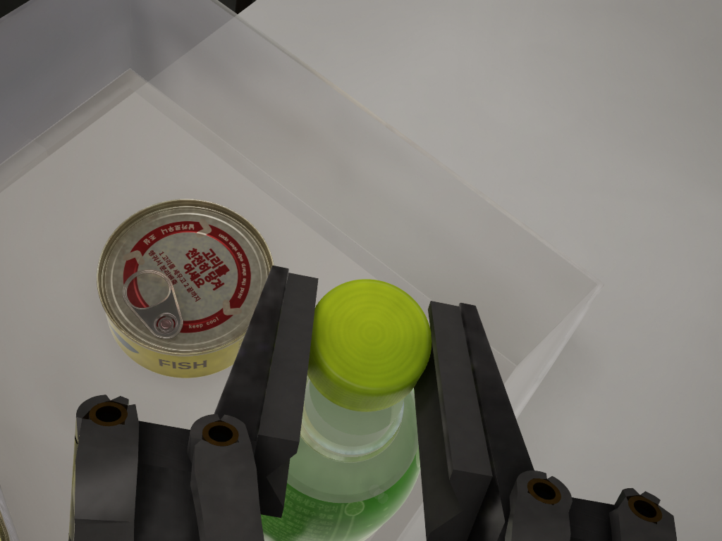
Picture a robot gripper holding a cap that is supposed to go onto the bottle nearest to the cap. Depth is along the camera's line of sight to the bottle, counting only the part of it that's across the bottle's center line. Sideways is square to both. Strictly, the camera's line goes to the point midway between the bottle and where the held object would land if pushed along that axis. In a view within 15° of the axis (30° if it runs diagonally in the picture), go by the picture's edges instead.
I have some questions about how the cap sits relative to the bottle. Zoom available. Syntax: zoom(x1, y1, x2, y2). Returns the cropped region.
zoom(290, 270, 500, 480)
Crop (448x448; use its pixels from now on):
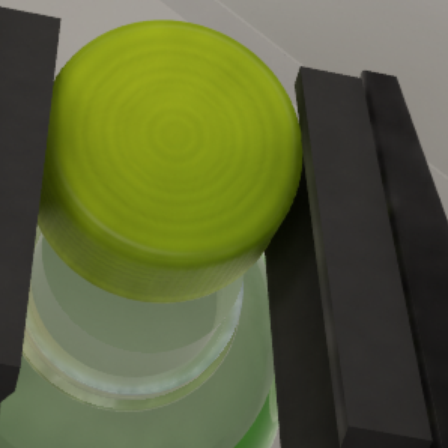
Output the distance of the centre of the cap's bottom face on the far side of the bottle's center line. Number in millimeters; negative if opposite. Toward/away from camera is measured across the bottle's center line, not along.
3.0
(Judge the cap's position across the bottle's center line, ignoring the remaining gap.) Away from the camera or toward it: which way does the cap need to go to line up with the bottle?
toward
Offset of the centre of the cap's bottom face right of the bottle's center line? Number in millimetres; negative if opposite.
-2.9
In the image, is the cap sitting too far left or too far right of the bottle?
Left
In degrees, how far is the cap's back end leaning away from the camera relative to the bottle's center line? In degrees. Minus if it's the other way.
0
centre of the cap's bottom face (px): [155, 177]
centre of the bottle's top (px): [144, 251]
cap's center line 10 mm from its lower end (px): [170, 145]
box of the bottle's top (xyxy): [41, 154, 245, 351]
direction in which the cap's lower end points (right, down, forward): [-0.17, 0.45, 0.88]
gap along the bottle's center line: 15.1 mm
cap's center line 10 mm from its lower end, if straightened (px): [170, 145]
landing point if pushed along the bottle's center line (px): [134, 220]
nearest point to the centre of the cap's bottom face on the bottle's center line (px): [166, 209]
